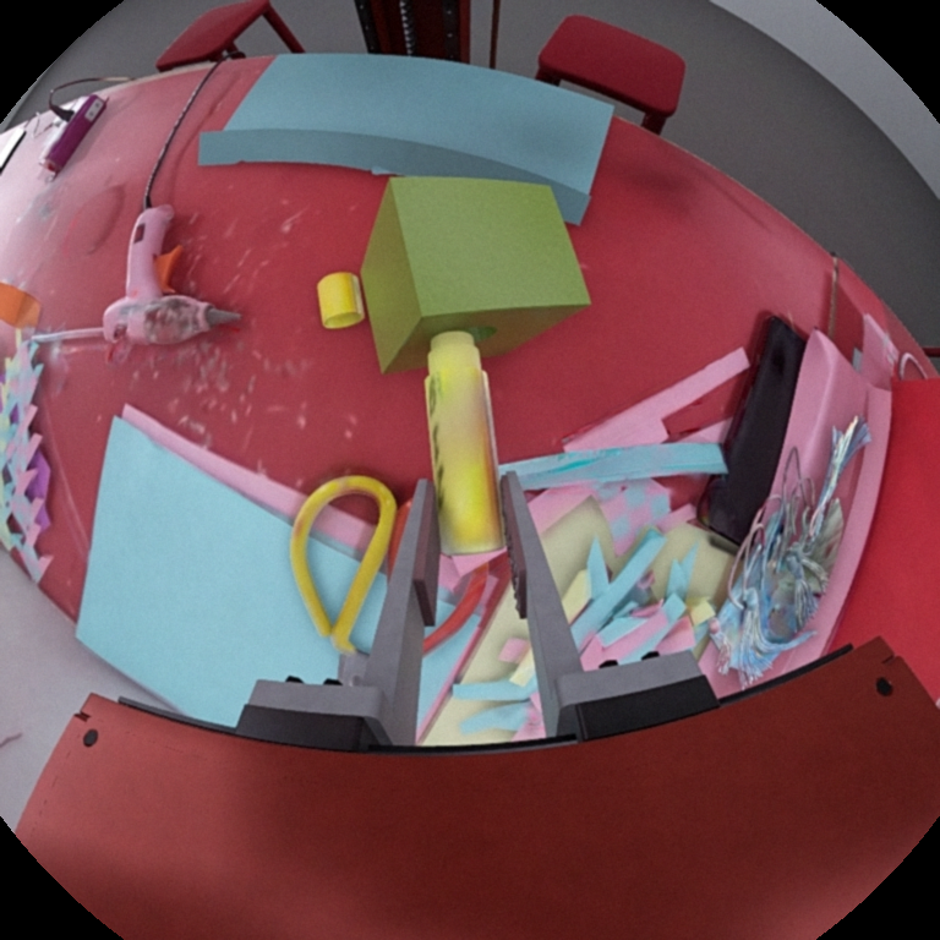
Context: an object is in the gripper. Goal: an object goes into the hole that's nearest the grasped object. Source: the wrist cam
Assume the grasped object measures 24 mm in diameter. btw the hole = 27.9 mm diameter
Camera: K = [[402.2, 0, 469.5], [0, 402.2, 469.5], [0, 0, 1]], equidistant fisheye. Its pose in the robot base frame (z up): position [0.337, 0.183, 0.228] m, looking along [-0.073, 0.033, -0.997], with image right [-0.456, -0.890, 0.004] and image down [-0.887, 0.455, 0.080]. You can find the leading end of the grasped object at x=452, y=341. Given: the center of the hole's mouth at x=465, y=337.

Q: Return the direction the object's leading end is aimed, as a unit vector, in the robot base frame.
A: [0.91, -0.35, -0.20]
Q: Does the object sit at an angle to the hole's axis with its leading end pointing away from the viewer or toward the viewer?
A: away
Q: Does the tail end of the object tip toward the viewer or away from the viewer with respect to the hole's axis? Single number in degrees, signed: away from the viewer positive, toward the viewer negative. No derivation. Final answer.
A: -12
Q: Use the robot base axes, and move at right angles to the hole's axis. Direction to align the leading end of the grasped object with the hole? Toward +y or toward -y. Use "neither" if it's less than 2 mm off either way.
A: -y
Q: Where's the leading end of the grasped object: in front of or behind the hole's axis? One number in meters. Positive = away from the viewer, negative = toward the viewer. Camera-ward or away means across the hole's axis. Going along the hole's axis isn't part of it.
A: -0.0087
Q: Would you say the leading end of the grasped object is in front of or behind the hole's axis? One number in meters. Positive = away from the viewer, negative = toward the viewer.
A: -0.0087
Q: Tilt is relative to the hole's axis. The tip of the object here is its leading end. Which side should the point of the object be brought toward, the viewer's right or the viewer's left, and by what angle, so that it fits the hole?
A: The viewer's left, 7°
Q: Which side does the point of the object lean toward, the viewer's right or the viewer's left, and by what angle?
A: The viewer's right, 7°
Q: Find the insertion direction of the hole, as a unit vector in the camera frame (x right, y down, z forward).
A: [-0.24, -0.97, -0.08]
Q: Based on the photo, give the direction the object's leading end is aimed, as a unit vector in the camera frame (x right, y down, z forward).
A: [-0.11, -0.99, 0.13]
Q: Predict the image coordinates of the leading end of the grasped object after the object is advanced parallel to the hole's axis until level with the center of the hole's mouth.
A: x=450, y=335
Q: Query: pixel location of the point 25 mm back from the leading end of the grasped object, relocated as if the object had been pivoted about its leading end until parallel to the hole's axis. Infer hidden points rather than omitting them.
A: x=466, y=401
